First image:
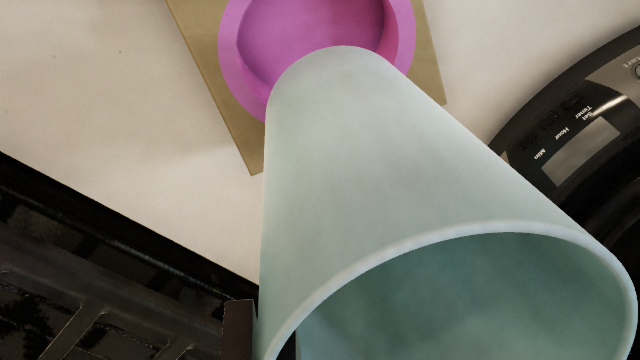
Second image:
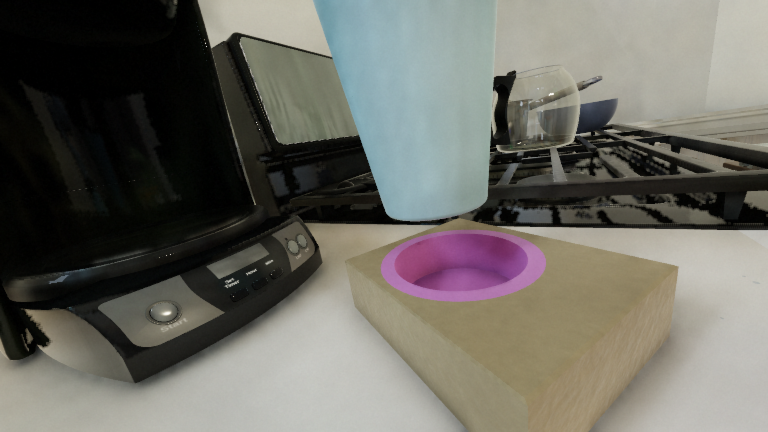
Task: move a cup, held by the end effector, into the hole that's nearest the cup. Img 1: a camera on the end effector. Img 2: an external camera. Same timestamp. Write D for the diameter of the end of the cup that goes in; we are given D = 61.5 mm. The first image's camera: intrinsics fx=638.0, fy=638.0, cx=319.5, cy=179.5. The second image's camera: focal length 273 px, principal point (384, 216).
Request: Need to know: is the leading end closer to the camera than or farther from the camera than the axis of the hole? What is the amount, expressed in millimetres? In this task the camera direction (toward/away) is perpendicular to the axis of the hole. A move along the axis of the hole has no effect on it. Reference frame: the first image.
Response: 16 mm farther
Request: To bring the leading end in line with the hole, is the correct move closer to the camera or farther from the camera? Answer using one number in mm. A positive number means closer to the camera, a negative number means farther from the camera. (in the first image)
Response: 16
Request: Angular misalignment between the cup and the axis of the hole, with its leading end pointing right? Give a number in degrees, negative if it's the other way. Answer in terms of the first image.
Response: -1
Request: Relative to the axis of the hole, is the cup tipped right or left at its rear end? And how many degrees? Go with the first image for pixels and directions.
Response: 1° right
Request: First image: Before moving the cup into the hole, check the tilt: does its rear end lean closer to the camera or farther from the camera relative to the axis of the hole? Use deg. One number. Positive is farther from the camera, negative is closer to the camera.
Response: 1
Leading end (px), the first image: (335, 110)
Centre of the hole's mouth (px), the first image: (318, 47)
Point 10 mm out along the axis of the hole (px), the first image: (322, 57)
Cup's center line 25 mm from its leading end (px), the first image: (350, 143)
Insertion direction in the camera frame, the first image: [-0.16, -0.56, 0.82]
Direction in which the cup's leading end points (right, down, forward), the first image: [-0.18, -0.56, 0.81]
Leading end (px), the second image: (435, 206)
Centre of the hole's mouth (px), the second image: (456, 256)
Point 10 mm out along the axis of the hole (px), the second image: (454, 239)
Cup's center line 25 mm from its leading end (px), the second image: (428, 161)
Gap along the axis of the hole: 25 mm
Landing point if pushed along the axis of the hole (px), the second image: (440, 247)
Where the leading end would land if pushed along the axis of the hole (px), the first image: (325, 82)
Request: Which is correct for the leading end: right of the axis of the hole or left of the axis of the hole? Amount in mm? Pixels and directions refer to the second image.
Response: 8 mm left
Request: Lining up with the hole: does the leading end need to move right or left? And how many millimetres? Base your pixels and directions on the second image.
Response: 8 mm right
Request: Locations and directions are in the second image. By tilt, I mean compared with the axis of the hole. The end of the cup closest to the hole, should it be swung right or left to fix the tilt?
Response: It should be swung left.
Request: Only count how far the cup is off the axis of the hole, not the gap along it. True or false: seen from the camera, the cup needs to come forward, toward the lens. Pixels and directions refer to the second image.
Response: True
